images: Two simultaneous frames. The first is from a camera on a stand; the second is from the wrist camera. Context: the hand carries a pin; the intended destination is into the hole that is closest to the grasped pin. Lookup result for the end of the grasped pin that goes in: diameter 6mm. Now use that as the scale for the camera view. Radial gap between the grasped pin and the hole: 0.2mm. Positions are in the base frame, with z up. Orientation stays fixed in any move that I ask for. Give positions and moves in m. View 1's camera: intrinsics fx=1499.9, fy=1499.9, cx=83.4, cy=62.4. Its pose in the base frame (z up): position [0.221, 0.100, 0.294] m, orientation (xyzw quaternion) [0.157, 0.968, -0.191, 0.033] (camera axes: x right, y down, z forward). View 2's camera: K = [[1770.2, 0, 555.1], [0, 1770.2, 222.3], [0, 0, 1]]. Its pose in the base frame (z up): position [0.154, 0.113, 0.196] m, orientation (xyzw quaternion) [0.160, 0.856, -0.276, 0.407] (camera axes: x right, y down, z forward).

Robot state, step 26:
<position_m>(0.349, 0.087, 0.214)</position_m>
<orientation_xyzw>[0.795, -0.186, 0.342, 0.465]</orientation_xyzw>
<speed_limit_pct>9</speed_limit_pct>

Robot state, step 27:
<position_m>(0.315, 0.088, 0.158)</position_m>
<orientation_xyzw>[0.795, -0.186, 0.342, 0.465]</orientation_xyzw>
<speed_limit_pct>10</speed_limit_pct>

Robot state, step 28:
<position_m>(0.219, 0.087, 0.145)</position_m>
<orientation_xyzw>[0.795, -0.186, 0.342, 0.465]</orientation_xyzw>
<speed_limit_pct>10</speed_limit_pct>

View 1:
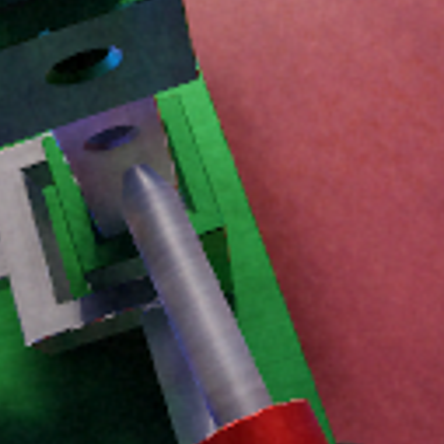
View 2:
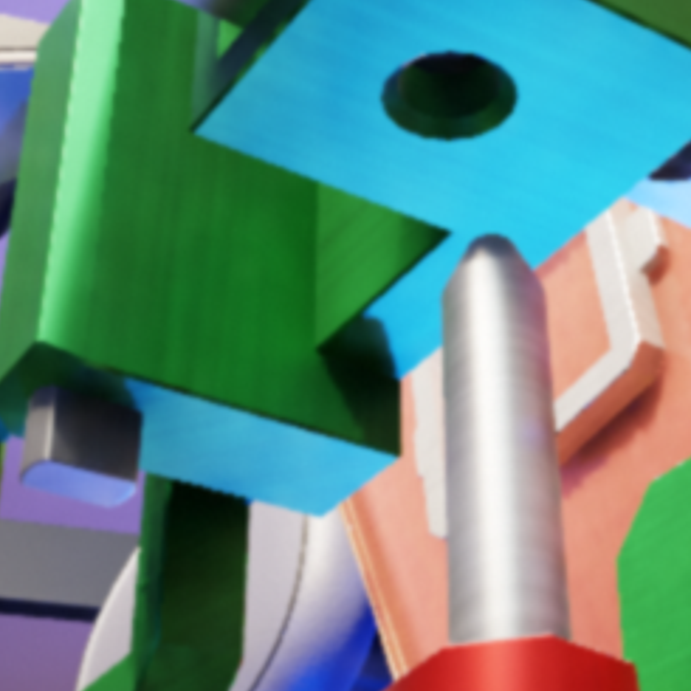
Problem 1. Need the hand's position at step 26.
(0.349, 0.087, 0.214)

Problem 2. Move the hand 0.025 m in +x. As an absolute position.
(0.244, 0.087, 0.145)

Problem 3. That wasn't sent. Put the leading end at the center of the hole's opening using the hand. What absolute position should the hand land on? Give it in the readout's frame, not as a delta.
(0.221, 0.075, 0.147)
